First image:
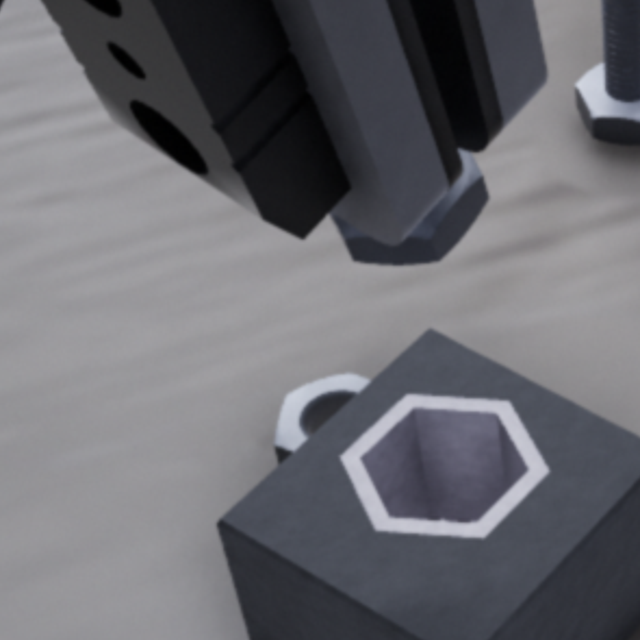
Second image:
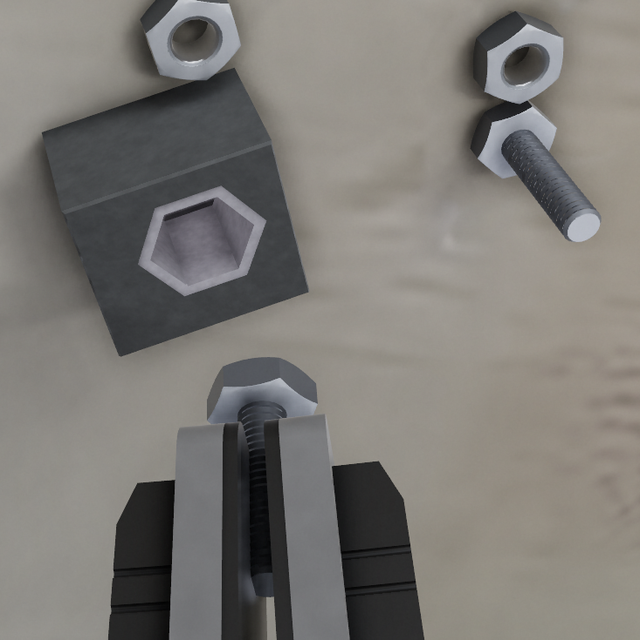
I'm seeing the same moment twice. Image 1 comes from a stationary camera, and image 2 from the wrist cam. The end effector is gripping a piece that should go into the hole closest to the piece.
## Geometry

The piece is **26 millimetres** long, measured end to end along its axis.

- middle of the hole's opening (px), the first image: (444, 463)
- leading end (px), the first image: (406, 202)
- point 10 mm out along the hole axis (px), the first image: (433, 386)
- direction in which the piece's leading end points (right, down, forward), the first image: [0.09, 0.42, 0.90]
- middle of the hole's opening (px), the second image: (202, 242)
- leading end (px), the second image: (261, 388)
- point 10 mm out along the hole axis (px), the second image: (219, 286)
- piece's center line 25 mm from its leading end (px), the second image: (268, 572)
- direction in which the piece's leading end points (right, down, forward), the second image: [0.00, -0.70, 0.72]
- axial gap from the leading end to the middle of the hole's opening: 30.2 mm
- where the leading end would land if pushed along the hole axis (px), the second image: (203, 240)
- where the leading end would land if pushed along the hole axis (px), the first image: (443, 460)

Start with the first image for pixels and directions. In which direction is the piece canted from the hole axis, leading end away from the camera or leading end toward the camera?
away

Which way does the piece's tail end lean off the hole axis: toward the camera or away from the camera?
toward

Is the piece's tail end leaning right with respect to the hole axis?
no

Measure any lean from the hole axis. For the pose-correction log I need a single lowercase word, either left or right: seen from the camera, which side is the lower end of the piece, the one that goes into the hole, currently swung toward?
right

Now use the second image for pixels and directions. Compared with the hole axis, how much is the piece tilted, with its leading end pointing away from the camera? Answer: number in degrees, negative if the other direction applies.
-4
